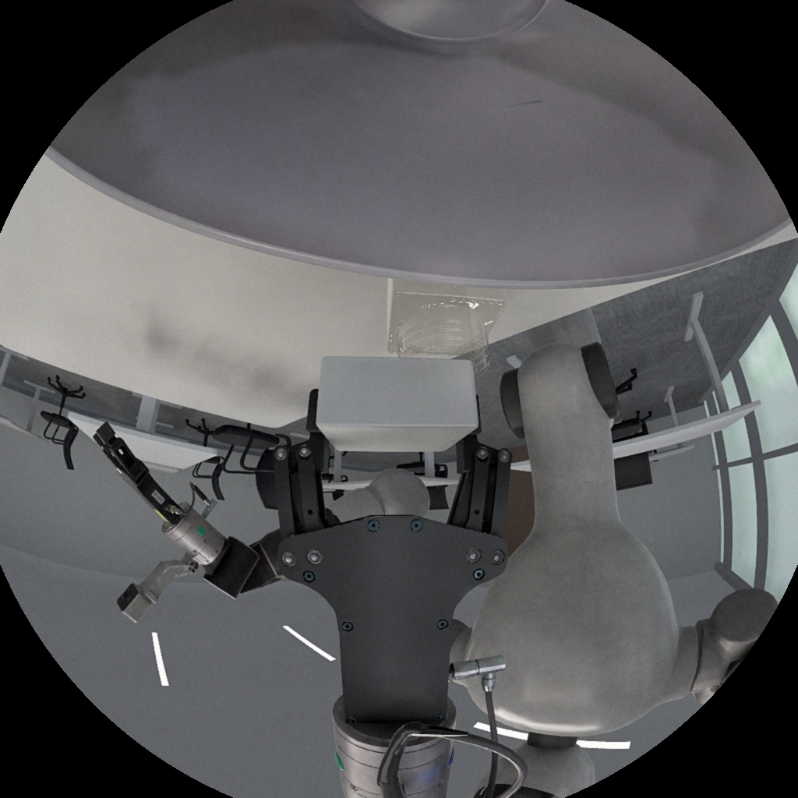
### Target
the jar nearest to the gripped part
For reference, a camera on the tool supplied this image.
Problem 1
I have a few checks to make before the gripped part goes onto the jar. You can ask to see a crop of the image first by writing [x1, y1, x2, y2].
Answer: [160, 180, 530, 550]
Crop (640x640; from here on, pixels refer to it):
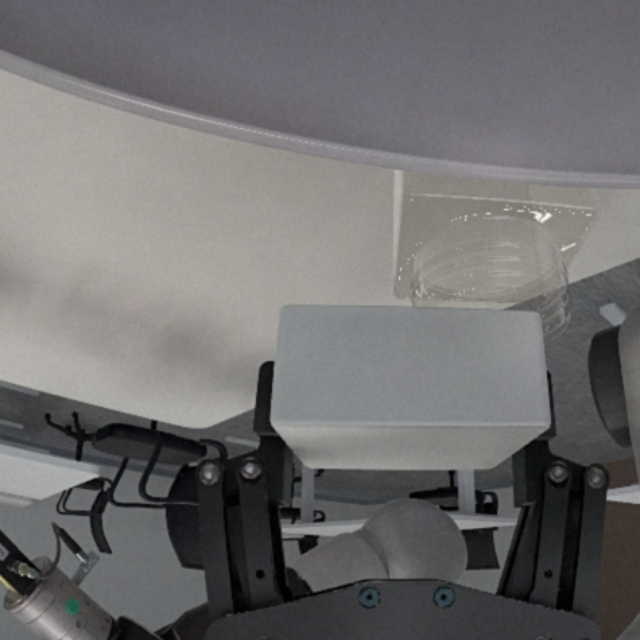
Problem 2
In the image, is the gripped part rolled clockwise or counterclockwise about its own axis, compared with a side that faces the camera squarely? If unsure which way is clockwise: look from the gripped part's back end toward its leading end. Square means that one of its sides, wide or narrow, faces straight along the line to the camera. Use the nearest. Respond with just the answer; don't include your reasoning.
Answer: clockwise
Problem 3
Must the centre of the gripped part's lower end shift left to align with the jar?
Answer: no
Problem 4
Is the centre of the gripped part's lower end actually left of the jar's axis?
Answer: yes
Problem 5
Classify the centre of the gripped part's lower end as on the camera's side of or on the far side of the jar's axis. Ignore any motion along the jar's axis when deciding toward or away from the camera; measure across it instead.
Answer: camera's side
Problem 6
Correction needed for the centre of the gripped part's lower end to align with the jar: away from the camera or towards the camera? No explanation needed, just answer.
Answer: away
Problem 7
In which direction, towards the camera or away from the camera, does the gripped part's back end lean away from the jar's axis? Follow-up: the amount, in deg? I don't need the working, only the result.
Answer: 2 degrees away
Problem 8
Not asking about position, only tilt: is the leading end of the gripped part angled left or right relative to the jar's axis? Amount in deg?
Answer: 0 degrees
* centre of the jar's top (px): (493, 326)
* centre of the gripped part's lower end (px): (405, 355)
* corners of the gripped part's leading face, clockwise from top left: (277, 304), (543, 310), (489, 389), (309, 386)
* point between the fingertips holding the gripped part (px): (405, 390)
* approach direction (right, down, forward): [-0.01, -0.94, 0.35]
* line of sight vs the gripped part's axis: 69 degrees
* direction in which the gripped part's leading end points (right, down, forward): [-0.01, -0.95, 0.32]
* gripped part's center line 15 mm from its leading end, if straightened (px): (405, 410)
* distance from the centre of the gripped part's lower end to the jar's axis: 27.1 mm
